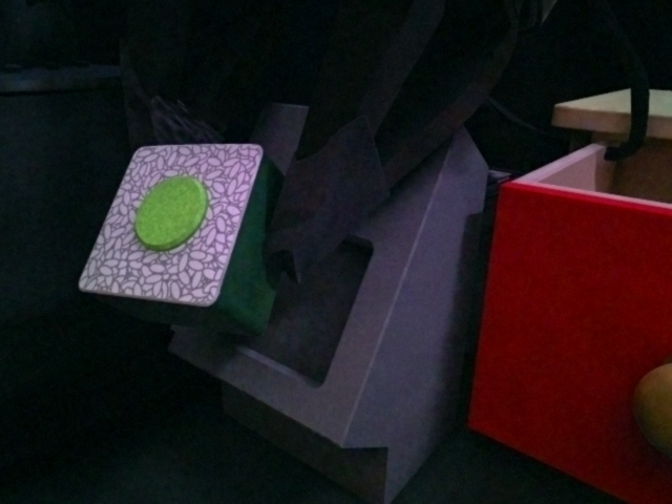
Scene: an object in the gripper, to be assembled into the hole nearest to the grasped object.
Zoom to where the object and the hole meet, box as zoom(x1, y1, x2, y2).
zoom(80, 134, 450, 504)
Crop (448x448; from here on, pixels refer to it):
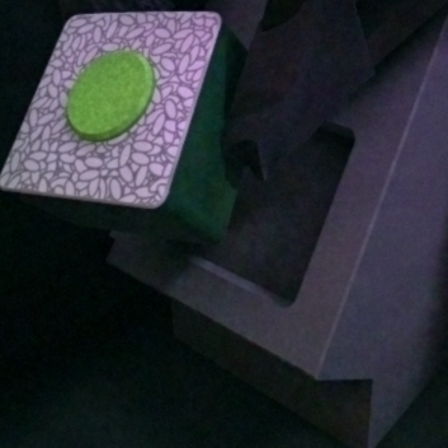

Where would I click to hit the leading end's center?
(171, 148)

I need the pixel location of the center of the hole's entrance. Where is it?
(254, 191)

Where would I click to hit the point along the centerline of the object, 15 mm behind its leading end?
(128, 115)

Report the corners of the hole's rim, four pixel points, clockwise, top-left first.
(225, 92), (360, 128), (290, 312), (161, 247)

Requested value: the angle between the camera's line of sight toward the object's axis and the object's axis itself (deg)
41

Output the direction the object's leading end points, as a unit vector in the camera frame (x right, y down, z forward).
[0.35, 0.42, 0.84]

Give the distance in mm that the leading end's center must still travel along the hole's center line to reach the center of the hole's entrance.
25 mm

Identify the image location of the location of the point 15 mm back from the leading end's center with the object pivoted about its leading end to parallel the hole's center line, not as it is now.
(117, 125)

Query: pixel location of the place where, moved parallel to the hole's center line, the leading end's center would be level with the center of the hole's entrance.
(241, 178)

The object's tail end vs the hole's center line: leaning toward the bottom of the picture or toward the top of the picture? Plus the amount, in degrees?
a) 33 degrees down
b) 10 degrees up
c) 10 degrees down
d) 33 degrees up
b

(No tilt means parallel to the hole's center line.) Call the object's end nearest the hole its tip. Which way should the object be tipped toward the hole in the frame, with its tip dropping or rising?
rising

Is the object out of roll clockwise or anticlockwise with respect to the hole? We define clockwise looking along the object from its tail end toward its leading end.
anticlockwise

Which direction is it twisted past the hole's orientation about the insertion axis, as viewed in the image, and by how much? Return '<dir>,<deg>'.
counterclockwise,14

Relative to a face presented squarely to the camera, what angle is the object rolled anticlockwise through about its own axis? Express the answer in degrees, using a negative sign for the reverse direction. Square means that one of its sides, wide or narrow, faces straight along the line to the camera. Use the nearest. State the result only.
27

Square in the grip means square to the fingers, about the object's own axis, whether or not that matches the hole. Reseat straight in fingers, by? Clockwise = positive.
+16°

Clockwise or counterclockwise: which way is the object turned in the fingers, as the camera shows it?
counterclockwise

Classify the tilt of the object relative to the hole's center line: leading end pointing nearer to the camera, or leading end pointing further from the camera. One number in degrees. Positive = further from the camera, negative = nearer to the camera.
6

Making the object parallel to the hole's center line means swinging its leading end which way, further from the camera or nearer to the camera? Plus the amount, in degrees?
6 degrees nearer

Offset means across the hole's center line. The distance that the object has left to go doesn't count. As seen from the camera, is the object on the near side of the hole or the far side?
far

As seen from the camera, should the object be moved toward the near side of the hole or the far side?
near
